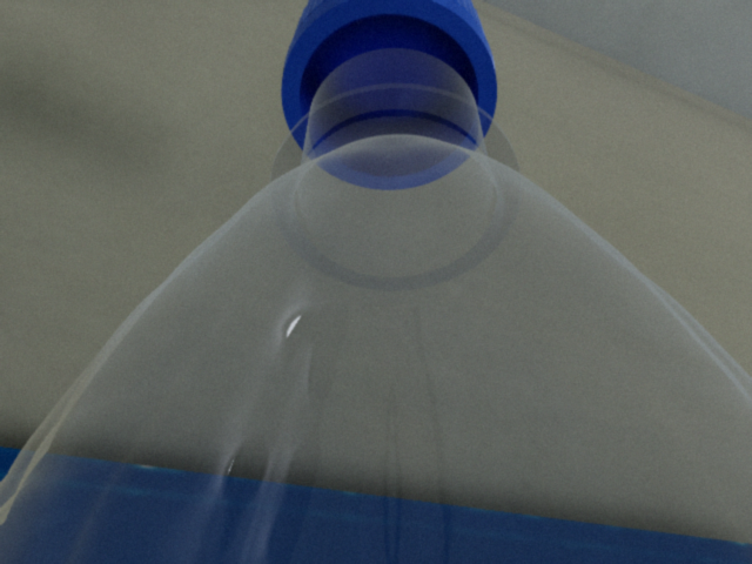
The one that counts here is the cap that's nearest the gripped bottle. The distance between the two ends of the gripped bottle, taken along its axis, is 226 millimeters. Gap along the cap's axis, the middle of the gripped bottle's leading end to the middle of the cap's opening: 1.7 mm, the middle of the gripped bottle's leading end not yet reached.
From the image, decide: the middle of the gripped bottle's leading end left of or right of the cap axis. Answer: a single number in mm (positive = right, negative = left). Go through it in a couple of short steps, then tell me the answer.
Leading end at [393, 130], cap at [388, 103]
Gap along the axis ≈ 1.7 mm
Pushed straight in, it lands at [393, 124]
Its miss has a component of 4.6 px right
Scale that way ≈ 6.75 px/mm
Offset = 4.6 / 6.75 = 0.7 mm
=> 0.7

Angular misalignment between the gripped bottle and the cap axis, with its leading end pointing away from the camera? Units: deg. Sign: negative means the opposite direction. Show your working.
Leading end at [393, 130]
50 mm back along its center line: [401, 425]
If it were straight, that would be at [394, 428]
The difference has a component of 3.5 px closer to the camera
At about 5.8 px/mm, that's 3.5 / 5.8 = 0.6 mm
Its rear end leans asin(0.6 / 50) = 1° that way, so its leading end points farther from the camera
=> 1

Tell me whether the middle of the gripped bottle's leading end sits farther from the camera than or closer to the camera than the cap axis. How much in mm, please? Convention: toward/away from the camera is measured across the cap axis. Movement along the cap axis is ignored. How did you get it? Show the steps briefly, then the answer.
Leading end at [393, 130], cap at [388, 103]
Gap along the axis ≈ 1.7 mm
Pushed straight in, it lands at [393, 124]
Its miss has a component of 20.6 px farther from the camera
Scale that way ≈ 6.03 px/mm
Offset = 20.6 / 6.03 = 3.4 mm
=> 3.4 mm farther

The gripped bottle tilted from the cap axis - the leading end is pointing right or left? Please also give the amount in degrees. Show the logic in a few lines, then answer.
Leading end at [393, 130]
50 mm back along its center line: [401, 425]
If it were straight, that would be at [394, 428]
The difference has a component of 7.5 px right
At about 10.99 px/mm, that's 7.5 / 10.99 = 0.7 mm
Its rear end leans asin(0.7 / 50) = 1° that way, so its leading end points left
=> 1° left

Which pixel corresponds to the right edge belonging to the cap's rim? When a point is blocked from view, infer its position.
[478, 103]

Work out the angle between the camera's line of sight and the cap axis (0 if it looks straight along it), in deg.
30

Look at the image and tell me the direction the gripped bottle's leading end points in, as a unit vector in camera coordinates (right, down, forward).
[0.00, -0.71, 0.71]

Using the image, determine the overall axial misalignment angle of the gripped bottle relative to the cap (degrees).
1
